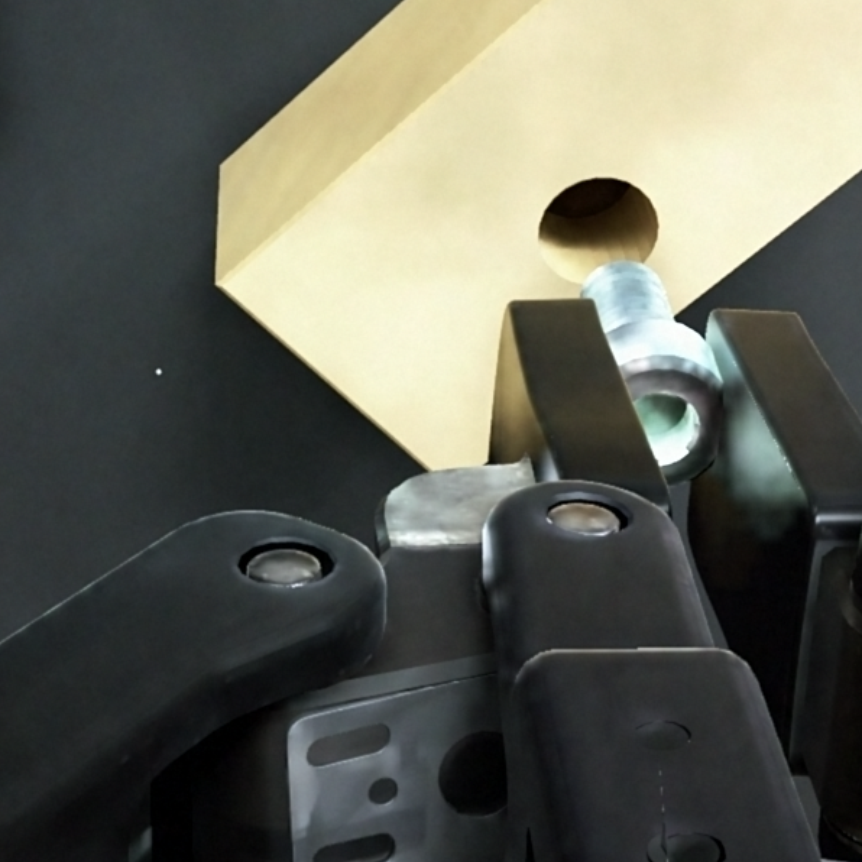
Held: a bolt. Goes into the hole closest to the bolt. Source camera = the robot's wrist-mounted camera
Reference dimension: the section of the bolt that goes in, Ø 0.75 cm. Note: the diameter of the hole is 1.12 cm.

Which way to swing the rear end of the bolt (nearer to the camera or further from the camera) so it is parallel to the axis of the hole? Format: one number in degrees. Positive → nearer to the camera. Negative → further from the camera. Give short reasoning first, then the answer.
If it were straight, the bolt would be seen about 31° from end-on
It's seen about 26° from end-on
Its rear end leans 31 - 26 = 5° nearer to the camera, so its leading end points further from the camera
So: -5
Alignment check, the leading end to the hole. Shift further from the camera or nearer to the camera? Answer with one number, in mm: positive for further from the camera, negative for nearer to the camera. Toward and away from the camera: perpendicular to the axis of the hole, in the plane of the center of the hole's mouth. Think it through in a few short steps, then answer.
Leading end at [621, 299], hole at [598, 231]
Gap along the axis ≈ 9.6 mm
Pushed straight in, it lands at [606, 248]
Its miss has a component of 18.3 px further from the camera
Scale that way ≈ 9.43 px/mm
Offset = 18.3 / 9.43 = 1.9 mm
So: -1.9
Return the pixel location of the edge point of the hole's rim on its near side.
[582, 179]
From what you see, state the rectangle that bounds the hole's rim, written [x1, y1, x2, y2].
[537, 177, 659, 284]
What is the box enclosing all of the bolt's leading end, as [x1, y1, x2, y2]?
[579, 260, 664, 337]
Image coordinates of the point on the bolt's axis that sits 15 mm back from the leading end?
[643, 376]
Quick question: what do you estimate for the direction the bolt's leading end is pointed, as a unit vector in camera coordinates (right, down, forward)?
[-0.01, -0.46, 0.89]
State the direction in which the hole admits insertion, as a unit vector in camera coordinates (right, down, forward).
[-0.04, -0.53, 0.85]
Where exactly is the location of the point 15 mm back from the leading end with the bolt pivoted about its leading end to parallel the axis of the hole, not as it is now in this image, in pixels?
[648, 388]
